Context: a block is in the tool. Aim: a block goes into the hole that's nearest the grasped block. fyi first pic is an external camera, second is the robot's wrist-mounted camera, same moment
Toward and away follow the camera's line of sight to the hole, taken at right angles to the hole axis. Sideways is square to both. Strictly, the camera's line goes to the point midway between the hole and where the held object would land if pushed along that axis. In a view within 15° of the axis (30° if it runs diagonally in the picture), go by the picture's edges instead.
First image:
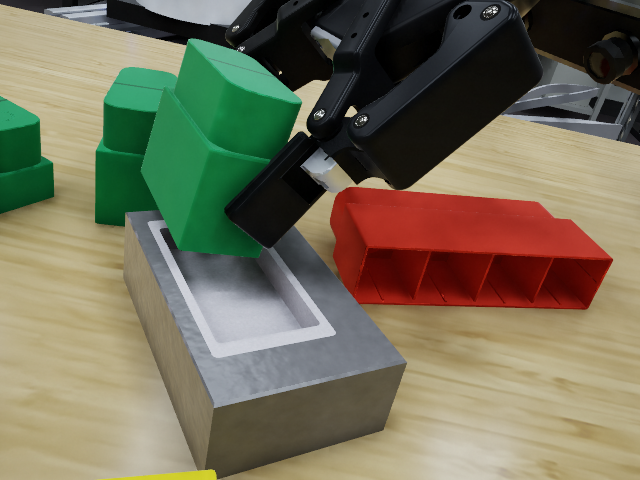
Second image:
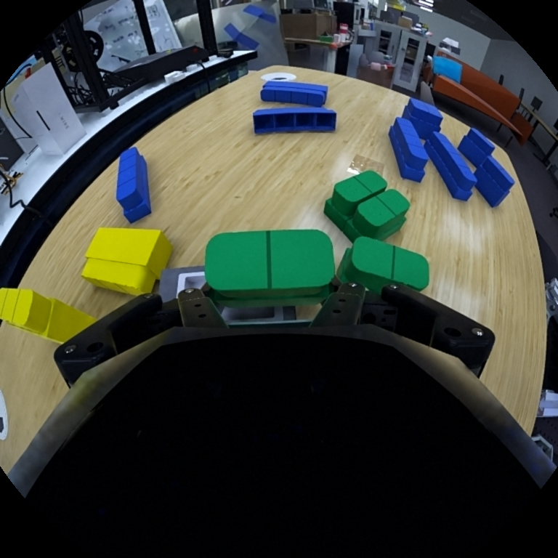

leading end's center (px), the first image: [196, 211]
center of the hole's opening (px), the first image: [234, 273]
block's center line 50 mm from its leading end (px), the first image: [235, 91]
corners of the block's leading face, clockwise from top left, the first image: [139, 170], [209, 181], [260, 258], [178, 250]
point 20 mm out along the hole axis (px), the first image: [241, 225]
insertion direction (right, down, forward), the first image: [-0.19, 0.84, 0.50]
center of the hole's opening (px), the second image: [226, 296]
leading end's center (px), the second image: [272, 284]
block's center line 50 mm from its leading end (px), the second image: [269, 263]
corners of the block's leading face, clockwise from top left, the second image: [227, 264], [315, 261], [318, 304], [227, 308]
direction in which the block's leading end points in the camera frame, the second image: [0.00, 0.22, 0.98]
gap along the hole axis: 6 mm
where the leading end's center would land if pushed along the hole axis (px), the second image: [272, 287]
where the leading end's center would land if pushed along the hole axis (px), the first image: [194, 225]
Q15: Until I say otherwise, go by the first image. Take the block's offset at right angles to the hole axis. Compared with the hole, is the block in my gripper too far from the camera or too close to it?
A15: It's too far from the camera.
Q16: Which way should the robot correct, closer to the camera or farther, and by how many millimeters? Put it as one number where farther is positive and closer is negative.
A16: -30 mm
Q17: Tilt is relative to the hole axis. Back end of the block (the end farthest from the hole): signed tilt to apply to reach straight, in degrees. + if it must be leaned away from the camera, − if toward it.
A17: -5°
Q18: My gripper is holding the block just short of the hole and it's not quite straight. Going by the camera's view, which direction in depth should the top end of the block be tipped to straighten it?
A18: Toward the camera
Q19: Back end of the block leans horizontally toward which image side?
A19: Right
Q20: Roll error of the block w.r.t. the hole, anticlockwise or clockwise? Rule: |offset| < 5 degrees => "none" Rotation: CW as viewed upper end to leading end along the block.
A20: none
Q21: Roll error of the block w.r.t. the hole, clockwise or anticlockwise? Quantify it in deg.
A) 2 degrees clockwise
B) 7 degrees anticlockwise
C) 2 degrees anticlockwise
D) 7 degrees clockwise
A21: A
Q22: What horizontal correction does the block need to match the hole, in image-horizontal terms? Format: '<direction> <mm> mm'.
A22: right 17 mm
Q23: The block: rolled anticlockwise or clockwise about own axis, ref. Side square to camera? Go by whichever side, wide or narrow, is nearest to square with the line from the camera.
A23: anticlockwise
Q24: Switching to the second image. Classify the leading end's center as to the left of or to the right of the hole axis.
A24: right
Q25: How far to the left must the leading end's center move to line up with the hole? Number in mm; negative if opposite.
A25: +33
